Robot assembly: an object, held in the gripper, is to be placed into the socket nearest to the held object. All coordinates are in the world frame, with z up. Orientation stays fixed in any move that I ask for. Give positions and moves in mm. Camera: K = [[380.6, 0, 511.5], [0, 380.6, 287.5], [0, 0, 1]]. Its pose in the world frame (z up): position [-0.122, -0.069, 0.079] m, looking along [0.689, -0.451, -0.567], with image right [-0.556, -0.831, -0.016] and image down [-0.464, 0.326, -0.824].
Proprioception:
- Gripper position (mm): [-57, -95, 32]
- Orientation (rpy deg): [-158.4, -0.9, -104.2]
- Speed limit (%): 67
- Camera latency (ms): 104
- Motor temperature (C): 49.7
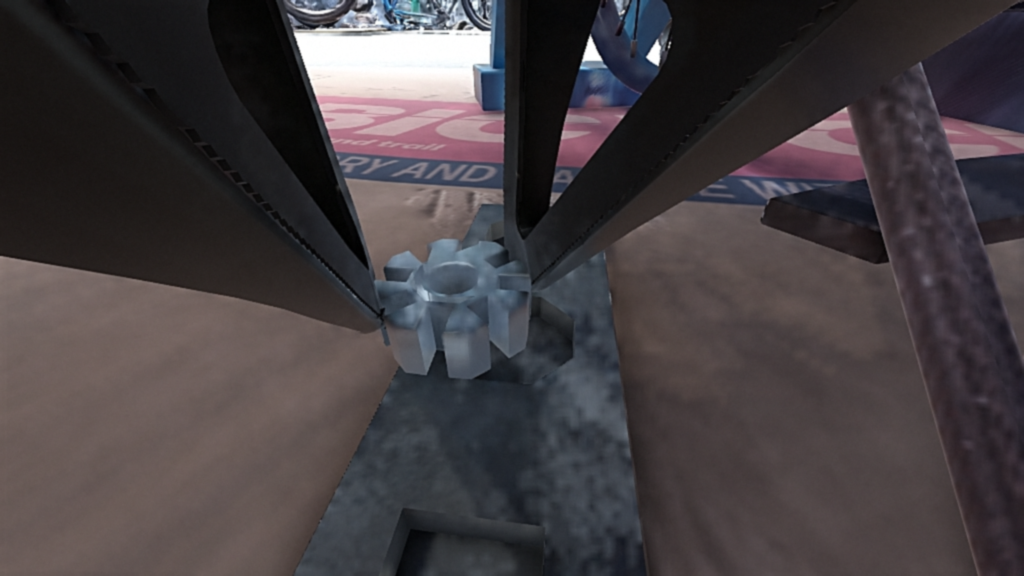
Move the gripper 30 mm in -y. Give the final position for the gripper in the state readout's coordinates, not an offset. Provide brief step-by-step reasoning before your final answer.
Now at [-57, -95, 32]
Move by [0, -30, 0]
x: -57 + 0 = -57
y: -95 - 30 = -125
z: 32 + 0 = 32
Answer: [-57, -125, 32]
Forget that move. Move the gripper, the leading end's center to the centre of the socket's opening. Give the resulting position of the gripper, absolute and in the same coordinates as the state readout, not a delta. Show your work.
Now at [-57, -95, 32]
Move by [0, -13, -10]
x: -57 + 0 = -57
y: -95 - 13 = -108
z: 32 - 10 = 22
Answer: [-57, -108, 22]
